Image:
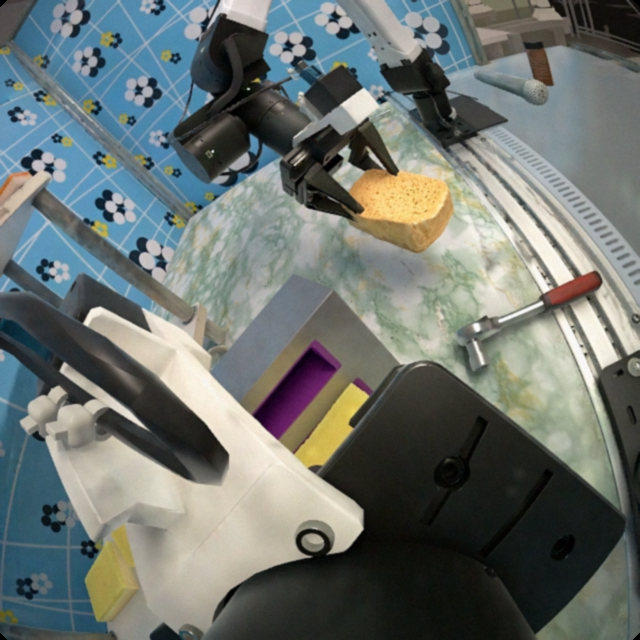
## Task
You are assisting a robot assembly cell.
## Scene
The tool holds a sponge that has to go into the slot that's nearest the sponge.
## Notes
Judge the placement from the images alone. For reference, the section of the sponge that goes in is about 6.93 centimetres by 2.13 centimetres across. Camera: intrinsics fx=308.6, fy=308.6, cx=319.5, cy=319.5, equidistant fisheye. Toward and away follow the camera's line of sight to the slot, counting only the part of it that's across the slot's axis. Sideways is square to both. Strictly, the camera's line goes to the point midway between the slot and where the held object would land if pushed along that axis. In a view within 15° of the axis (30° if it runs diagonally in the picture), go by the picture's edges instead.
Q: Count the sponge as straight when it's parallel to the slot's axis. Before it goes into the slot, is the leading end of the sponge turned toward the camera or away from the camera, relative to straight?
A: away

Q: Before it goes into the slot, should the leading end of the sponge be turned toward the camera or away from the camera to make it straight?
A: toward

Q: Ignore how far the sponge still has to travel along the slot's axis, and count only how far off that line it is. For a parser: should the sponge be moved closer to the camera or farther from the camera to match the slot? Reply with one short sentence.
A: It should be moved farther from the camera.

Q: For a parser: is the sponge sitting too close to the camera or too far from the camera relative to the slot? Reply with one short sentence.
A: It is too close to the camera.

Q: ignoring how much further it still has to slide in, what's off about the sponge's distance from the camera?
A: it's too close

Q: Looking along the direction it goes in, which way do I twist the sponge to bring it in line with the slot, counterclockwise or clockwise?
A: Twist it 3° clockwise.

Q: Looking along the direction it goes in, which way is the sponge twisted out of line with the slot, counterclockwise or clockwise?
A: It's twisted 3° counterclockwise out of line.

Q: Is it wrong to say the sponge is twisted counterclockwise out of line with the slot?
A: No
